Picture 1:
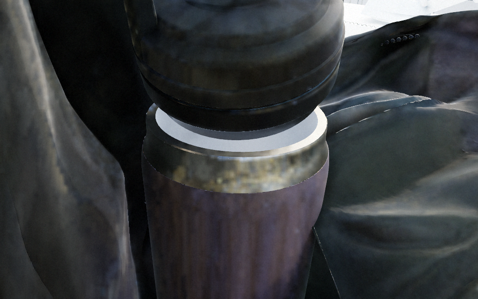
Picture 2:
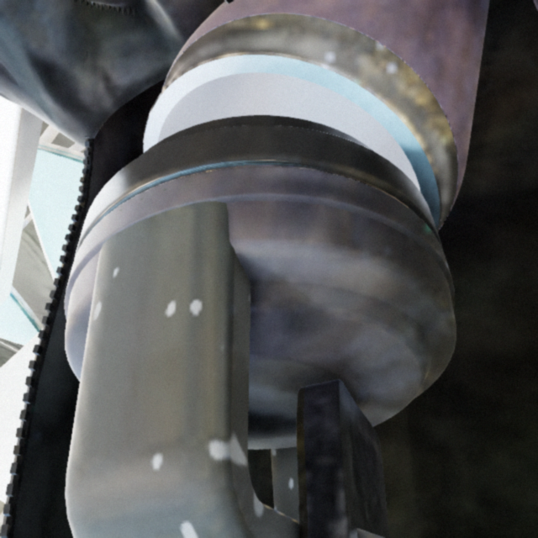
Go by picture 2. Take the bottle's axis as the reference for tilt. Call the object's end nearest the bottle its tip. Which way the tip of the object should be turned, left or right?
It should be turned to the right.
